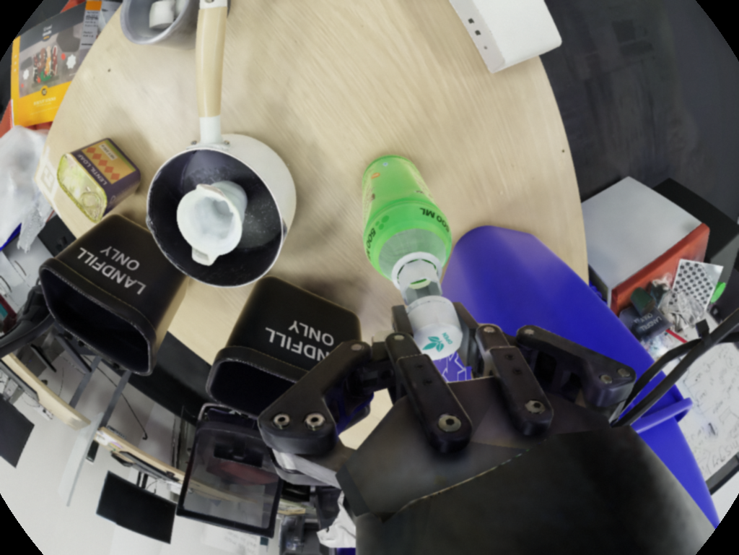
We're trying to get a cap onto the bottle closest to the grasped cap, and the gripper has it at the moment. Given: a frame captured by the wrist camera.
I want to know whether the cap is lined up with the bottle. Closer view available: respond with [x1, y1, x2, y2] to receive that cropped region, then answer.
[360, 240, 470, 350]
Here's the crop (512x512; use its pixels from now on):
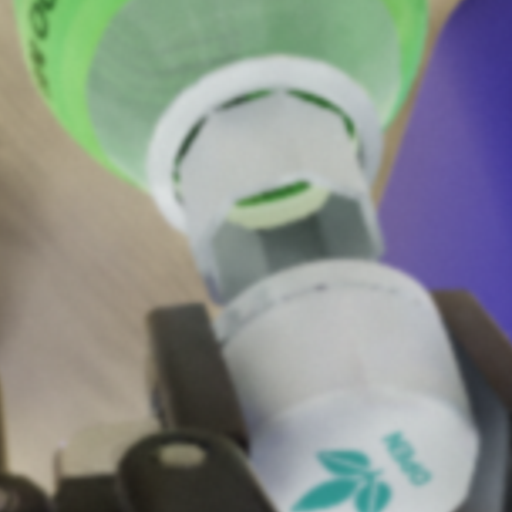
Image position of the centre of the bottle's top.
(289, 251)
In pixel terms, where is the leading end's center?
(319, 352)
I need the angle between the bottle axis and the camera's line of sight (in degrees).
41
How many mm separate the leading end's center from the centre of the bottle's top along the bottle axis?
12.1 mm
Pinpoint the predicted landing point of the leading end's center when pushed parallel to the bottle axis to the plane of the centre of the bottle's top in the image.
(303, 285)
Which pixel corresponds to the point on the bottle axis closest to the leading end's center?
(306, 317)
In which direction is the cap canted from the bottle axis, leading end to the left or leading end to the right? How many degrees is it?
0°
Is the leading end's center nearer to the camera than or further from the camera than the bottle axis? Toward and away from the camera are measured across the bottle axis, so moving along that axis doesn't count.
Further
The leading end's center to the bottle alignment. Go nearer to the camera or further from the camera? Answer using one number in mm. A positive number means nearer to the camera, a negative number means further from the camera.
6.1
